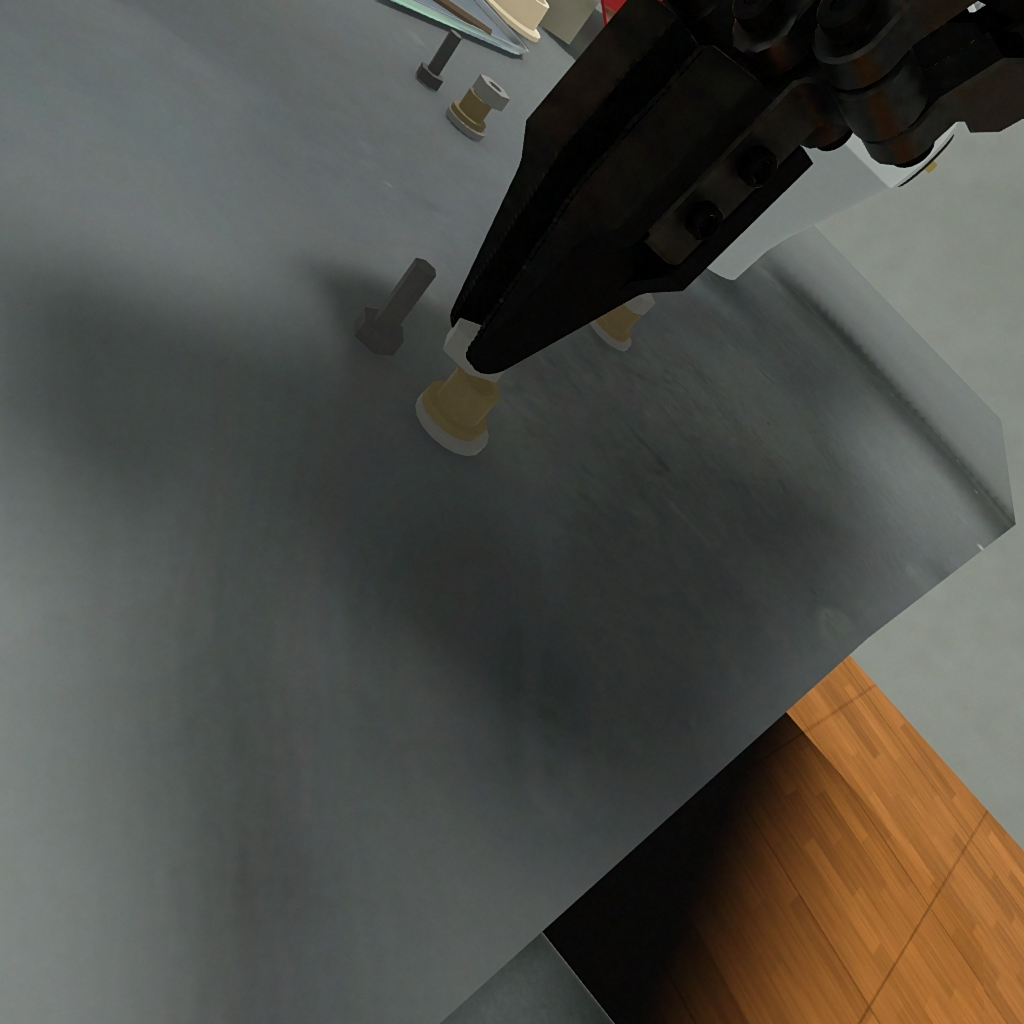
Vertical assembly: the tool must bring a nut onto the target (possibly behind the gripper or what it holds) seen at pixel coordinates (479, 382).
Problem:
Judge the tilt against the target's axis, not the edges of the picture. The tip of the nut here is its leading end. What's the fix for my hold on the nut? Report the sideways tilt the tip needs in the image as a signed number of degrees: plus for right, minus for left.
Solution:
-5°

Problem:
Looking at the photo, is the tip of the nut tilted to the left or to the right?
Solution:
To the right.

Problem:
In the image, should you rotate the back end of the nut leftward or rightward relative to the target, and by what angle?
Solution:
Rightward, 5°

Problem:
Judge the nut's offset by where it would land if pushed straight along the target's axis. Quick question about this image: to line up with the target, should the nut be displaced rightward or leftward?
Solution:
It should be displaced rightward.

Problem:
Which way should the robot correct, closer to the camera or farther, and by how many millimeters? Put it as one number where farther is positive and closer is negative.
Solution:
+3.4 mm

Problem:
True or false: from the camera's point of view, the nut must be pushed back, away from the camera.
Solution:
True

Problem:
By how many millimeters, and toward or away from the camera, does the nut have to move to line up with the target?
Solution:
3.4 mm away from the camera.

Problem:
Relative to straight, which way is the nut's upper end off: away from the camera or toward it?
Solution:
Its upper end is off away from the camera.

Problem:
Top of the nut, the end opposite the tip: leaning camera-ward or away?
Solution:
Away

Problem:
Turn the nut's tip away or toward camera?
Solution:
away
